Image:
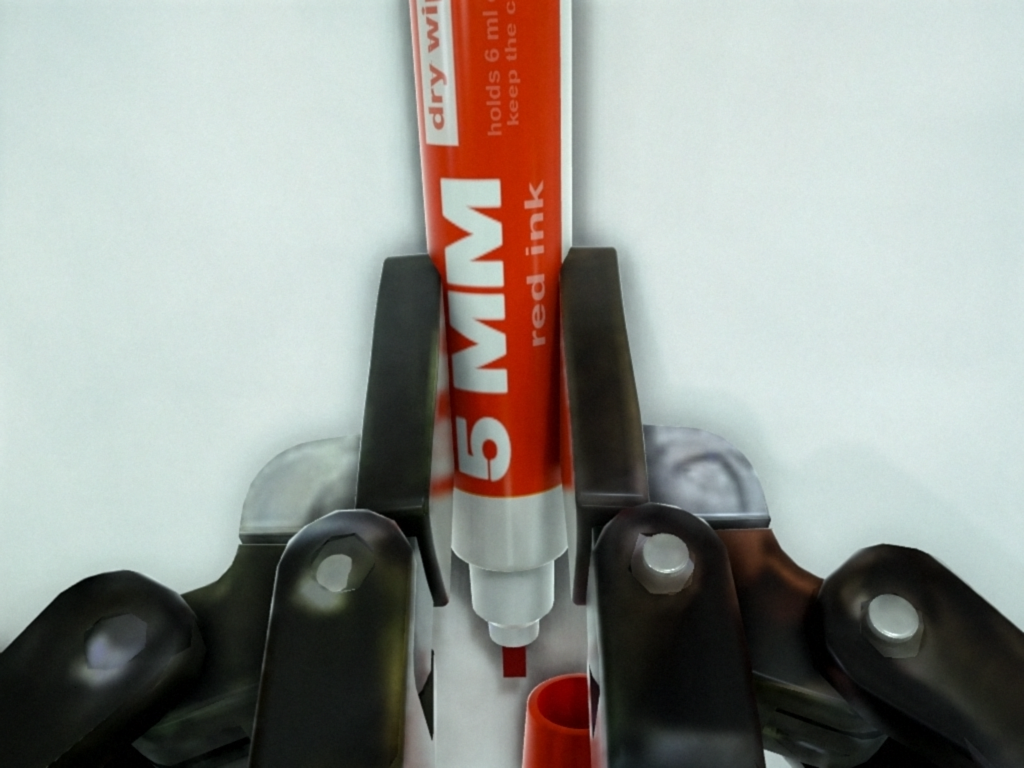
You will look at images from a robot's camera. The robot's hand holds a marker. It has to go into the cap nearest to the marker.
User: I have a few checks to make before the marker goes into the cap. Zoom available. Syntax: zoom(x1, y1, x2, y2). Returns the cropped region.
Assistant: zoom(310, 408, 670, 768)
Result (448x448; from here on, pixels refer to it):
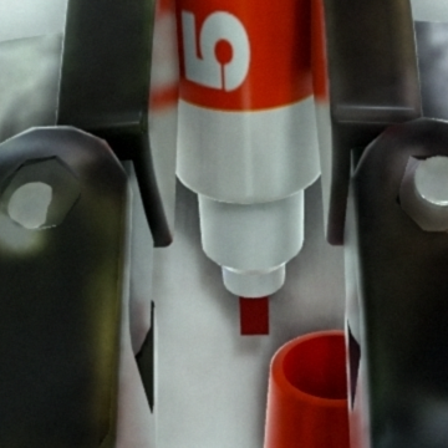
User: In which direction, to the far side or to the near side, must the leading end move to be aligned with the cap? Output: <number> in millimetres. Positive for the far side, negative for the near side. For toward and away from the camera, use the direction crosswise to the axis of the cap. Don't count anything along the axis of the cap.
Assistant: -3
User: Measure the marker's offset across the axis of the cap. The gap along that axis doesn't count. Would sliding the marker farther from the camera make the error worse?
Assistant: Yes
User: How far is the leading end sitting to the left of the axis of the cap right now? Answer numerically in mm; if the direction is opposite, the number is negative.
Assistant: +9
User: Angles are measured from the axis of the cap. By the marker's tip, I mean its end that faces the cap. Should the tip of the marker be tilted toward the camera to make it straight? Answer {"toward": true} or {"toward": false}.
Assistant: {"toward": true}
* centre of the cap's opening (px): [336, 366]
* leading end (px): [255, 326]
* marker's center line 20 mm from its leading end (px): [249, 171]
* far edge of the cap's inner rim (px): [334, 335]
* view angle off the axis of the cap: 56 degrees
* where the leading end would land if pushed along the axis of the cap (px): [256, 352]
